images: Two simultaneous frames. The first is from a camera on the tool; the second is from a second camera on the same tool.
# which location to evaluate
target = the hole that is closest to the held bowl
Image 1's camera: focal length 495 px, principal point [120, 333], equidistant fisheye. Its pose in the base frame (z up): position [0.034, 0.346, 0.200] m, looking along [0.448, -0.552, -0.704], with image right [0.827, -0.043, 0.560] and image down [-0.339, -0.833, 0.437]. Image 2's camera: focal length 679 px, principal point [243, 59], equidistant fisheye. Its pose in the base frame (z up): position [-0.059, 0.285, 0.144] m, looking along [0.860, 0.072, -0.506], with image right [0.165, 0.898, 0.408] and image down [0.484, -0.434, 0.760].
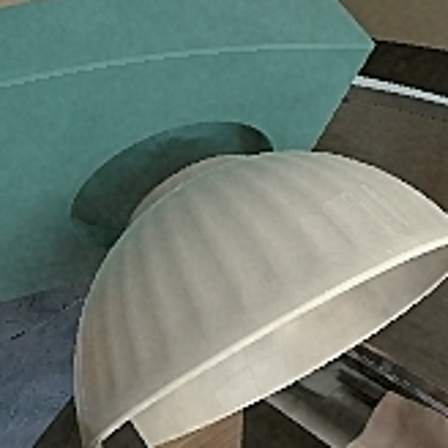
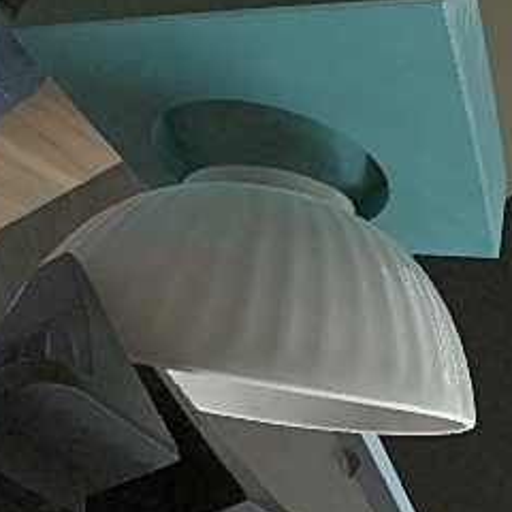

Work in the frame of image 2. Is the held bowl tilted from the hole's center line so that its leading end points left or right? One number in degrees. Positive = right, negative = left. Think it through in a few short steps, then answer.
Leading end at [267, 203]
50 mm back along its center line: [239, 355]
If it were straight, that would be at [222, 349]
The difference has a component of 19.0 px right
At about 3.4 px/mm, that's 19.0 / 3.4 = 5.6 mm
Its back end leans asin(5.6 / 50) = 6° that way, so its leading end points left
So: -6

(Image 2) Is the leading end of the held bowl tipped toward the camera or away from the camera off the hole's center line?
Toward

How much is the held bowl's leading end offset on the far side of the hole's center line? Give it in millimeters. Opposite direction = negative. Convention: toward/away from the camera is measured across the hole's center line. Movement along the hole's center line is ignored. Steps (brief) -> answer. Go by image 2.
Image 2: leading end at [267, 203], hole at [267, 173]
Image 1: leading end at [196, 208], hole at [175, 194]
Let g be the gap along the axis, d the offset away from image 2's camera, and s the offset to the right in image 2
s ≈ 2.9 mm
In image 2 it looks 9.2 mm out along the axis: 0.89 g + 0.46 d = 9.2
In image 1 it looks 4.9 mm across the axis (right is positive): 0.64 d + 0.77 s = 4.9
Solving: g = 8.2 mm, d = 4.2 mm
So: 4.2
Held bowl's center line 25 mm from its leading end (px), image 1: [230, 264]
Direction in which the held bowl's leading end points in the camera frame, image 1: [-0.41, -0.86, 0.32]
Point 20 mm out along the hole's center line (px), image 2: [250, 228]
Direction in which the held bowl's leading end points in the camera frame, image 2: [0.18, -0.82, 0.54]
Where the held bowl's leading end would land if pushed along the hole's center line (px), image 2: [274, 181]
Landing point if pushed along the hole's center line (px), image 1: [188, 190]

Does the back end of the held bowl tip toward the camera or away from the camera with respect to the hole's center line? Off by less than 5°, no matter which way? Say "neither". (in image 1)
neither
